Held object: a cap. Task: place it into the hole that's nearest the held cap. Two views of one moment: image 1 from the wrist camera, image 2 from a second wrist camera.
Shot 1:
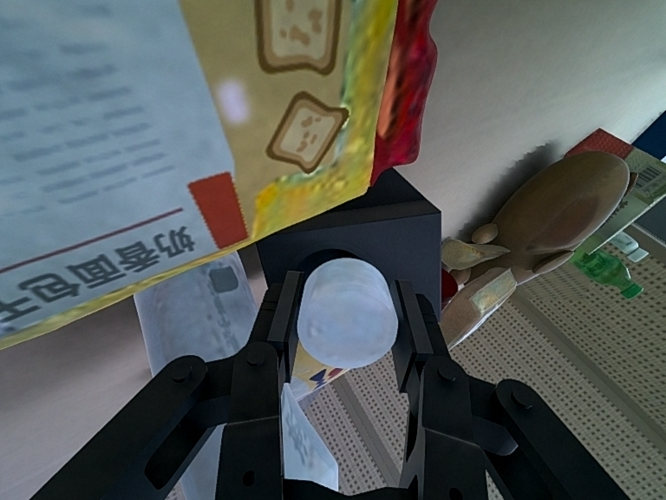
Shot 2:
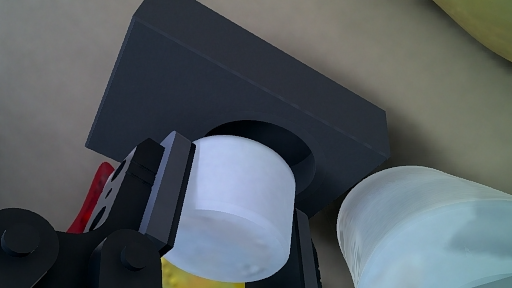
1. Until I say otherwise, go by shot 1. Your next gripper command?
Shift the cap 0.0060 m left and 0.0007 m away from the camera. Then slide it straight in.
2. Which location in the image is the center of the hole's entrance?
(332, 286)
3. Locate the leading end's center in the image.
(345, 295)
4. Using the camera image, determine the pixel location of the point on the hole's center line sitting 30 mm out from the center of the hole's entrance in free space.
(331, 327)
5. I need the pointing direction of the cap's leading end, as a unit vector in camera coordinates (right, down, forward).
[0.01, -0.40, 0.92]
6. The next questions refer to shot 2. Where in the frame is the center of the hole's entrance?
(255, 164)
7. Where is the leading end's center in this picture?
(234, 178)
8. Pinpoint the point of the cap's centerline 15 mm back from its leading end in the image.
(224, 218)
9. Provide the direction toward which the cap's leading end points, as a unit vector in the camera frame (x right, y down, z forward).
[0.14, -0.70, 0.70]
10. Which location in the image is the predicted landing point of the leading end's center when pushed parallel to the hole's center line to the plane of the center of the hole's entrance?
(239, 157)
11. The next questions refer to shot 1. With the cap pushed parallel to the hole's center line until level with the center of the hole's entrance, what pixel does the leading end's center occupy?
(345, 284)
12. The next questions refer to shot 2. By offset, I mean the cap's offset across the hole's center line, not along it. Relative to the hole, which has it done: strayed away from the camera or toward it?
toward
